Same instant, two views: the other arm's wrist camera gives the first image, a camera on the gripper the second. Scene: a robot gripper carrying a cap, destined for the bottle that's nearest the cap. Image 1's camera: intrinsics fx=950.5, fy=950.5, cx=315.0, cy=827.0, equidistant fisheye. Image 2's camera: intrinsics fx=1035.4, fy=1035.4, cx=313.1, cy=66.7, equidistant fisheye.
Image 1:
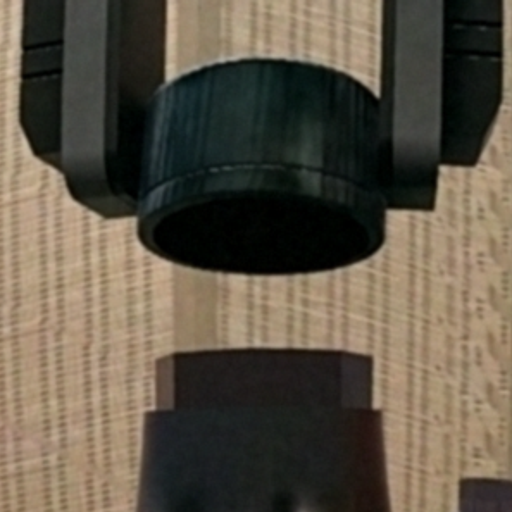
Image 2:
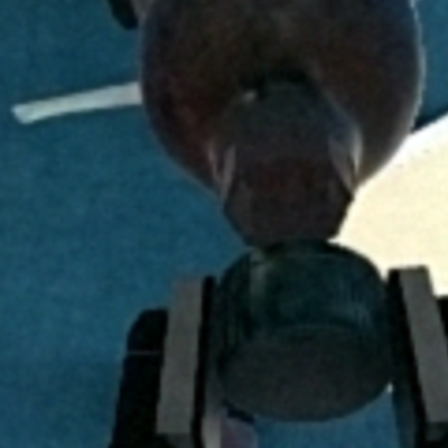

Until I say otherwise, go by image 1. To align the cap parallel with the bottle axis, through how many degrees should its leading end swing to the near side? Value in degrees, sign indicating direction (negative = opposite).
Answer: -10
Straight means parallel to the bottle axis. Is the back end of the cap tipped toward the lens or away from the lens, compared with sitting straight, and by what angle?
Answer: Away from the lens, 10°
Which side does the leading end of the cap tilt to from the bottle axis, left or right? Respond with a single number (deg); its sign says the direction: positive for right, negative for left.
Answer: -1
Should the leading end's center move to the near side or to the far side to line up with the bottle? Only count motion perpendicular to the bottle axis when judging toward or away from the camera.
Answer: Near side
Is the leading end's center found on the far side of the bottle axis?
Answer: Yes
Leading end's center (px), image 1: (260, 239)
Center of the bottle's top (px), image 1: (264, 354)
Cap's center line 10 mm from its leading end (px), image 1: (263, 168)
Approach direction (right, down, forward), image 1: [-0.01, 0.91, 0.41]
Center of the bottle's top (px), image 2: (286, 205)
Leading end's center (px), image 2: (300, 293)
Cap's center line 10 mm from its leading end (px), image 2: (303, 339)
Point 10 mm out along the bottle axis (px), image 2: (288, 239)
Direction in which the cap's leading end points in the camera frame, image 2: [-0.06, -0.63, 0.77]
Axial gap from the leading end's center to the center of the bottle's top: 15.3 mm
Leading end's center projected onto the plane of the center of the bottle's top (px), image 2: (297, 239)
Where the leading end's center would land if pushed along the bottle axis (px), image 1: (259, 359)
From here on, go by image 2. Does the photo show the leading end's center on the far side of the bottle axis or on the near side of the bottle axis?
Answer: Far side
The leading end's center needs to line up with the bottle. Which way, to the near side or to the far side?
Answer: Near side
